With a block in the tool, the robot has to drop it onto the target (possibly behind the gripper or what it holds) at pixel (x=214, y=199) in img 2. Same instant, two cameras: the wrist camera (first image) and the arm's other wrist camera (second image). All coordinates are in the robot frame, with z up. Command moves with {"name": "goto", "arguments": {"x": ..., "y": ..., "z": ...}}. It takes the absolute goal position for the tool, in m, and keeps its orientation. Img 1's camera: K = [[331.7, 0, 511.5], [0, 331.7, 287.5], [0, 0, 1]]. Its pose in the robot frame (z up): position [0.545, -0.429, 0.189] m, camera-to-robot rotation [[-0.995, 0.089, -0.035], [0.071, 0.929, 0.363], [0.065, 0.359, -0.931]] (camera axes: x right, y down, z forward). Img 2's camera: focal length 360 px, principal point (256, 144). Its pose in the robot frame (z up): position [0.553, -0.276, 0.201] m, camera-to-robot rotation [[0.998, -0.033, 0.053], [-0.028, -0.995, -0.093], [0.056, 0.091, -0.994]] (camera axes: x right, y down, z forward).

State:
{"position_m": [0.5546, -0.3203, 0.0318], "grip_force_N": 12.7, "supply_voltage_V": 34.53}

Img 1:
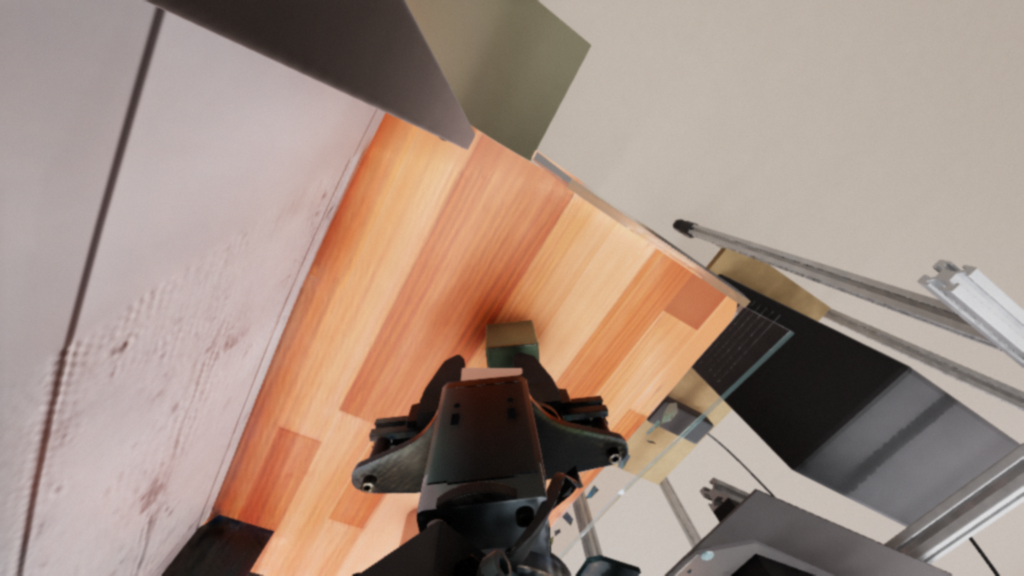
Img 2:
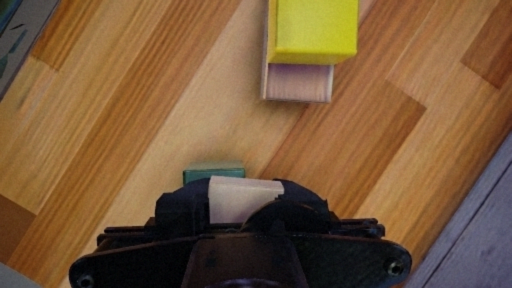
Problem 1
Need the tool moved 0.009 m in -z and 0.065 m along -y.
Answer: {"name": "goto", "arguments": {"x": 0.5546, "y": -0.3853, "z": 0.0228}}
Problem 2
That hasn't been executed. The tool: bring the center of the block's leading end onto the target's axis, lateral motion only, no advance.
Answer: {"name": "goto", "arguments": {"x": 0.5415, "y": -0.3194, "z": 0.0318}}
